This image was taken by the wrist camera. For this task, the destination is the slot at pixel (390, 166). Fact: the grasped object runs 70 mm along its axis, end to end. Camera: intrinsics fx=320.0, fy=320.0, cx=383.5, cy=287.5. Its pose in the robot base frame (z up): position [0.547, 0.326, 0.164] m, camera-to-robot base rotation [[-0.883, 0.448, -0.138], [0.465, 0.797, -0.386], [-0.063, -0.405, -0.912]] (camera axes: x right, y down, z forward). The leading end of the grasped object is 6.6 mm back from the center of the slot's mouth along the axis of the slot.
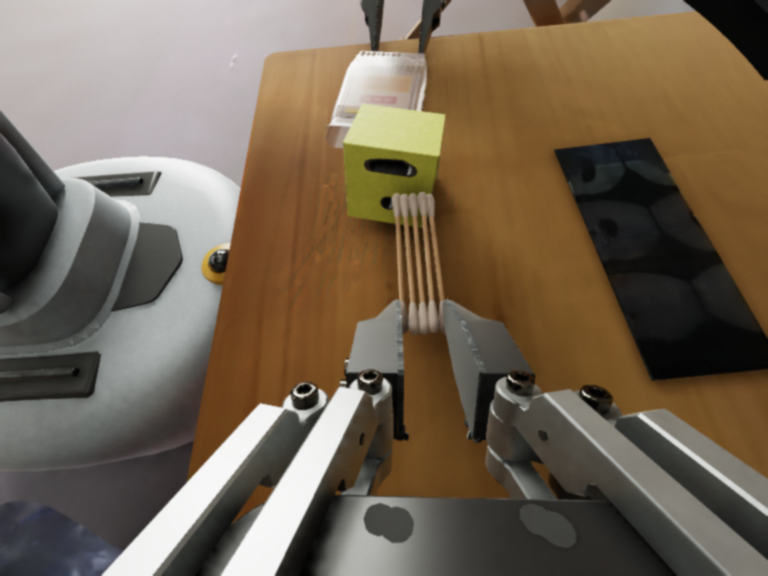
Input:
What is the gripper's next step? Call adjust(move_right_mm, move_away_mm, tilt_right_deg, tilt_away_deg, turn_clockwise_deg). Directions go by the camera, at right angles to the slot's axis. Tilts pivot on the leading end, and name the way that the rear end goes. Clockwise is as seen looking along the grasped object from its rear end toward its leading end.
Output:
adjust(-13.4, -6.6, -14, -12, 0)

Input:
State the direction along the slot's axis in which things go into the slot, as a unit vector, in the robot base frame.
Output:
[-0.60, -0.77, -0.23]

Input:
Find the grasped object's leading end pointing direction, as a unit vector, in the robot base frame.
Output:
[-0.44, -0.90, 0.02]

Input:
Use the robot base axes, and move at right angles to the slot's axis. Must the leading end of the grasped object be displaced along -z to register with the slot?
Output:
No
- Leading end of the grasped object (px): (412,193)
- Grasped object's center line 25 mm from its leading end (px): (416,237)
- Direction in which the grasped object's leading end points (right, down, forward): [-0.03, -0.92, 0.39]
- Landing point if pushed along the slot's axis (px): (414,185)
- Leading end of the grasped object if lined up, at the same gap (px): (388,174)
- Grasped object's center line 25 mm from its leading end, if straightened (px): (404,228)
